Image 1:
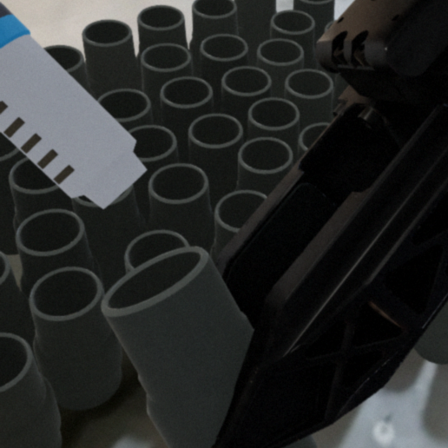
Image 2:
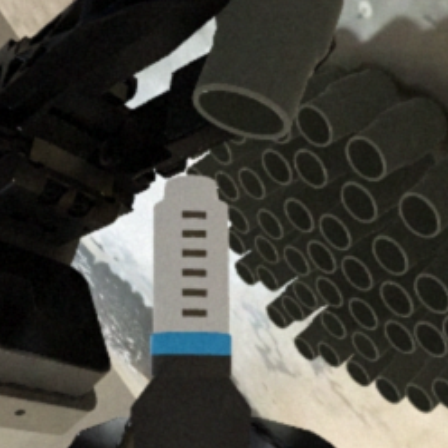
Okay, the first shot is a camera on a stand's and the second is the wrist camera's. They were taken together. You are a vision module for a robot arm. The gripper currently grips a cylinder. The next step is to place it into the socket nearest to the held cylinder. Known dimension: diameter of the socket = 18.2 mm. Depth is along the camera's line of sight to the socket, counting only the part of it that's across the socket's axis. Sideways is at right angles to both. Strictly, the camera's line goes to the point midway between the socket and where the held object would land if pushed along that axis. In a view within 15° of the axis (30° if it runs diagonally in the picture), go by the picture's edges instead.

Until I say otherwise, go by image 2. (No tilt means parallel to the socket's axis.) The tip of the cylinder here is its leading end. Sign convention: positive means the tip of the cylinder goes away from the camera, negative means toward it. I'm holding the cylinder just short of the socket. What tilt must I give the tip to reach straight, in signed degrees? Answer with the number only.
-2
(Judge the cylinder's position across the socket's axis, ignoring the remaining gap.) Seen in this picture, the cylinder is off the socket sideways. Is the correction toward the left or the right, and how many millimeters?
Toward the right, 4 mm
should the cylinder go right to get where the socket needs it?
yes
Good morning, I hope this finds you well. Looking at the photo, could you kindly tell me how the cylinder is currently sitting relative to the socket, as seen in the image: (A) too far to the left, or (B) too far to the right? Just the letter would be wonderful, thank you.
A
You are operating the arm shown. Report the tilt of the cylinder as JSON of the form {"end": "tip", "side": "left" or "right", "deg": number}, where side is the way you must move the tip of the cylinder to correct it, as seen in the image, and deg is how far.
{"end": "tip", "side": "right", "deg": 19}
